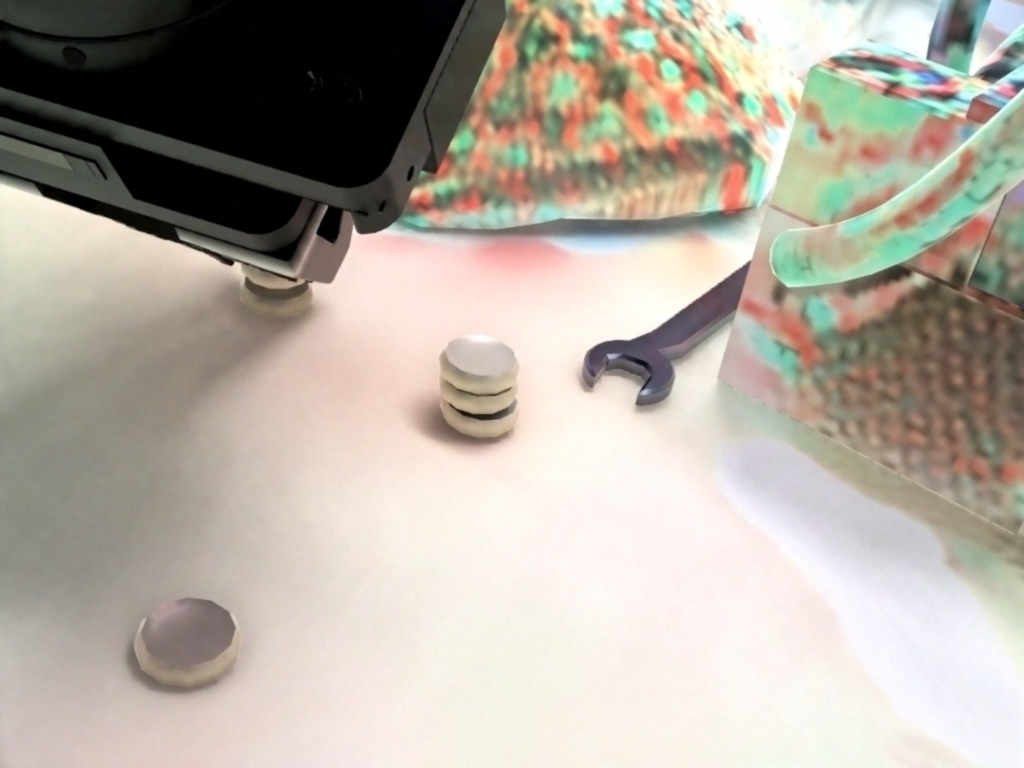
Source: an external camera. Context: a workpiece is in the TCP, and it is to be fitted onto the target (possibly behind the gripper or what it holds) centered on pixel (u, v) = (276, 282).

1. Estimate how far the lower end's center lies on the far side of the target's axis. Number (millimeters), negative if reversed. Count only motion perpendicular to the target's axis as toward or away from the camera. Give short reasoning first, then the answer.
Lower end at (277, 269), target at (276, 282)
Gap along the axis ≈ 3.3 mm
Pushed straight on, it lands at (277, 282)
Its miss has a component of 0.5 px further from the camera
Scale that way ≈ 2.36 px/mm
Offset = 0.5 / 2.36 = 0.2 mm
Final answer: 0.2

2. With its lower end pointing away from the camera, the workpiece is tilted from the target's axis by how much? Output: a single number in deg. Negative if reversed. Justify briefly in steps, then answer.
If it were straight, the workpiece would be seen about 59° from end-on
It's seen about 55° from end-on
Its tail end leans 59 - 55 = 4° nearer to the camera, so its lower end points further from the camera
Final answer: 4

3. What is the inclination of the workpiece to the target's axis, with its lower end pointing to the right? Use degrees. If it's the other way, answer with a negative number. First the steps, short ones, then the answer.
Lower end at (277, 269)
10 mm back along its center line: (278, 231)
If it were straight, that would be at (279, 230)
The difference has a component of 1.2 px to the left
At about 4.68 px/mm, that's 1.2 / 4.68 = 0.3 mm
Its tail end leans asin(0.3 / 10) = 2° that way, so its lower end points to the right
Final answer: 2
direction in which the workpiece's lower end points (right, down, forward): [-0.12, 0.77, 0.63]
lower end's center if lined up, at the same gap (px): (277, 270)
